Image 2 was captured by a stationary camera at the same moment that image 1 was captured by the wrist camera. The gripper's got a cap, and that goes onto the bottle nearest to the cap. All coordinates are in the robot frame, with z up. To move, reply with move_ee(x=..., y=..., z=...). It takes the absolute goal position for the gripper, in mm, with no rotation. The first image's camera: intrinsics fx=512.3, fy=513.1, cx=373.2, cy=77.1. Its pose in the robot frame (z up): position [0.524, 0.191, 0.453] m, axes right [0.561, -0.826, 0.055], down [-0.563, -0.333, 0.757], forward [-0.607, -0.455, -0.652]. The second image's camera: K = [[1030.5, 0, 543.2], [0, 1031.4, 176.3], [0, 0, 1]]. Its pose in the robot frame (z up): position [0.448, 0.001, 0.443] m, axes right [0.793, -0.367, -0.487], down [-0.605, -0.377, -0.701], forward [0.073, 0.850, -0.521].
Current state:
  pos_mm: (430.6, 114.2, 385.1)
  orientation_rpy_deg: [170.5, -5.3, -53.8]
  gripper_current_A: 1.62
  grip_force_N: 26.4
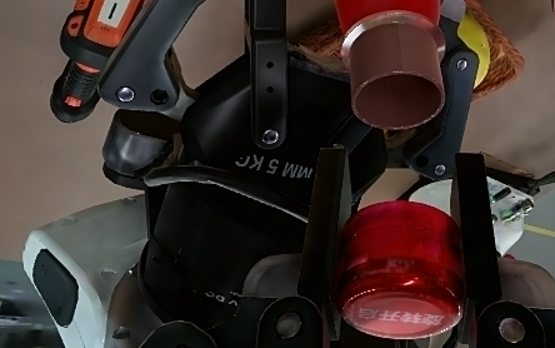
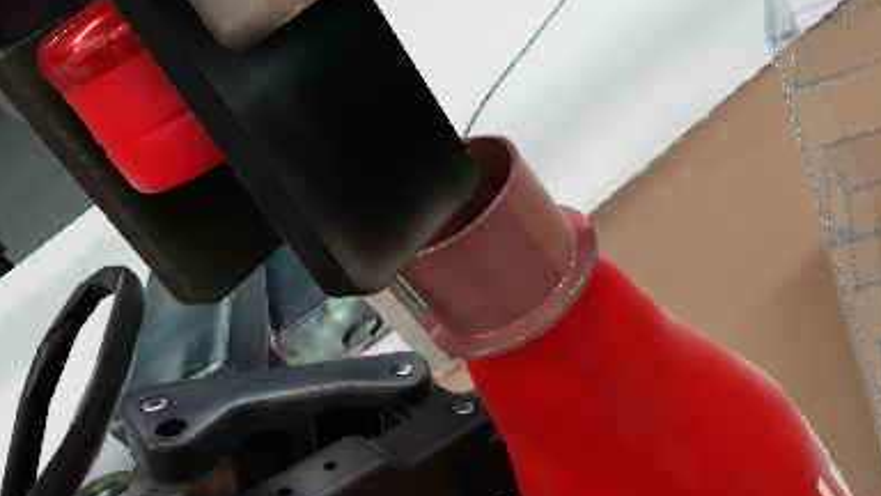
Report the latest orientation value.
[170.5, -5.3, -53.8]

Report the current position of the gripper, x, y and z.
(430.6, 114.2, 385.1)

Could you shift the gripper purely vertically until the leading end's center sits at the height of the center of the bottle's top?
move_ee(x=430.6, y=114.2, z=357.3)
